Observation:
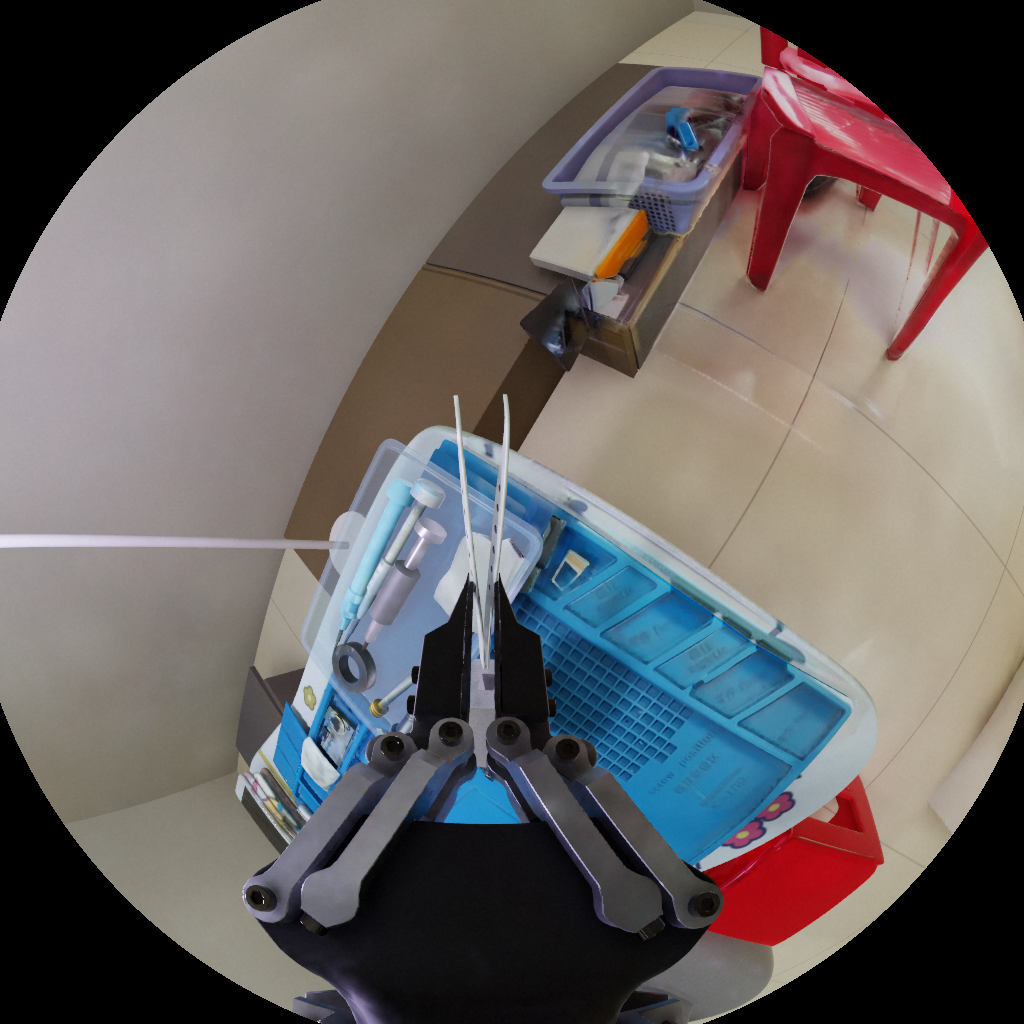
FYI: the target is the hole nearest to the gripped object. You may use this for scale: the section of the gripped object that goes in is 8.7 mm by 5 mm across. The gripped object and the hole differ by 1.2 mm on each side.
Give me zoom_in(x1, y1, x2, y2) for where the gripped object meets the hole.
zoom_in(430, 600, 540, 710)
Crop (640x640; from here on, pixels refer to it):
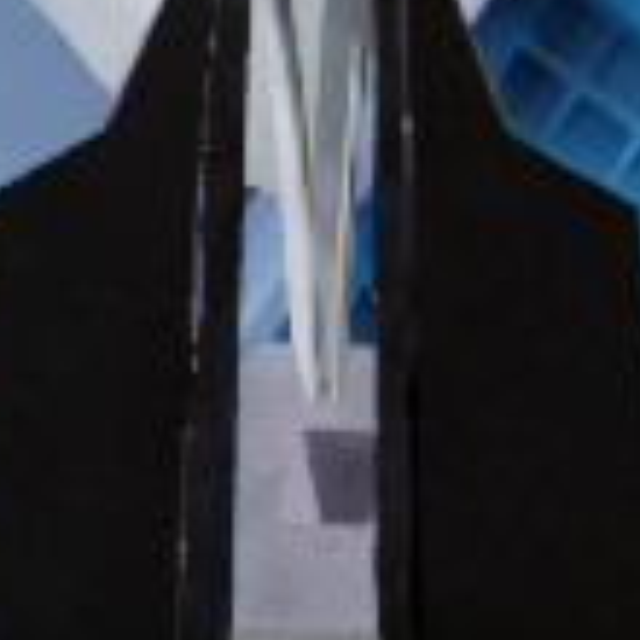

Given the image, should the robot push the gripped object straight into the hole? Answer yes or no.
No. Swing the gripped object's tail end 6° to the left and 10° further from the camera, pivoting on its leading end. Turn it 23° clockwise, as seen from its tail end. Then guide it straight in.

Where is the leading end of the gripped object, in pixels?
[318, 364]

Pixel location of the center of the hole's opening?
[335, 476]

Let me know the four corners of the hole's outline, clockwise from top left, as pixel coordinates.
[304, 427], [394, 432], [367, 527], [272, 520]

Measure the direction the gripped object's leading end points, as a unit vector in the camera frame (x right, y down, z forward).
[-0.04, 0.90, 0.44]

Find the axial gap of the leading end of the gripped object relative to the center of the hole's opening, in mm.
12

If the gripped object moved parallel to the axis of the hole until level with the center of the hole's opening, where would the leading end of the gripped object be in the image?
[338, 475]
